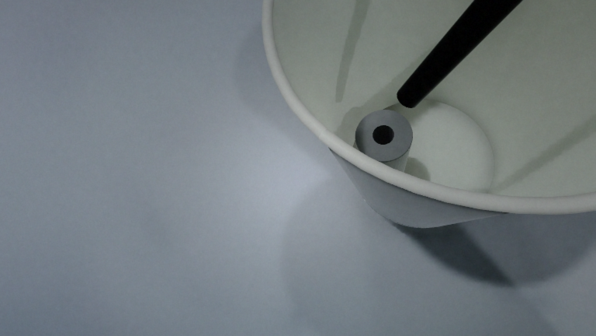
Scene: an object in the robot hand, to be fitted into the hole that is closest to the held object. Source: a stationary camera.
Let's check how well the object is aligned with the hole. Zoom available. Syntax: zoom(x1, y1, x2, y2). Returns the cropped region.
zoom(280, 0, 510, 230)
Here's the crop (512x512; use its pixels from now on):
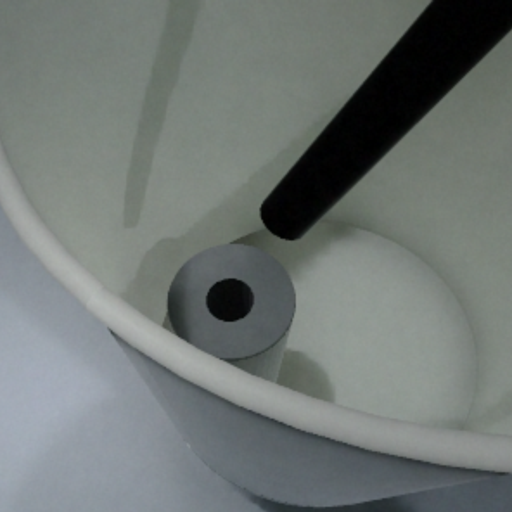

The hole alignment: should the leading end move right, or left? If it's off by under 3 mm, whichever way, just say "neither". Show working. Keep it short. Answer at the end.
Leading end at (284, 217), hole at (229, 299)
Gap along the axis ≈ 28.9 mm
Pushed straight in, it lands at (266, 326)
Its miss has a component of 38.6 px right
Scale that way ≈ 7.97 px/mm
Offset = 38.6 / 7.97 = 4.8 mm
Final answer: Left

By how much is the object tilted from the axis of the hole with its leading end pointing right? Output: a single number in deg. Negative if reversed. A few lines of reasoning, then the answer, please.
Leading end at (284, 217)
10 mm back along its center line: (354, 141)
If it were straight, that would be at (295, 154)
The difference has a component of 59.9 px right
At about 14.01 px/mm, that's 59.9 / 14.01 = 4.3 mm
Its rear end leans asin(4.3 / 10) = 25° that way, so its leading end points left
Final answer: -25

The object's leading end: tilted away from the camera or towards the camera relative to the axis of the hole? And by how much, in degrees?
11° towards

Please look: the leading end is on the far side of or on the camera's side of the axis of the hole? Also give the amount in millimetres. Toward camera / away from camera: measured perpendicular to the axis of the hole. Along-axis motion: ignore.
3.3 mm to the camera's side

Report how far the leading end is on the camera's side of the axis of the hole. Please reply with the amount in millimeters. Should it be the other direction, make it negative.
3.3

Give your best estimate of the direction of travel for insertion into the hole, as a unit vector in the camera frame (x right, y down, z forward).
[0.25, 0.27, 0.93]

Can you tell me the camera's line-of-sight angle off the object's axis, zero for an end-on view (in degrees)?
47

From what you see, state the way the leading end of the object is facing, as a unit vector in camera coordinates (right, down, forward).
[-0.21, 0.38, 0.90]
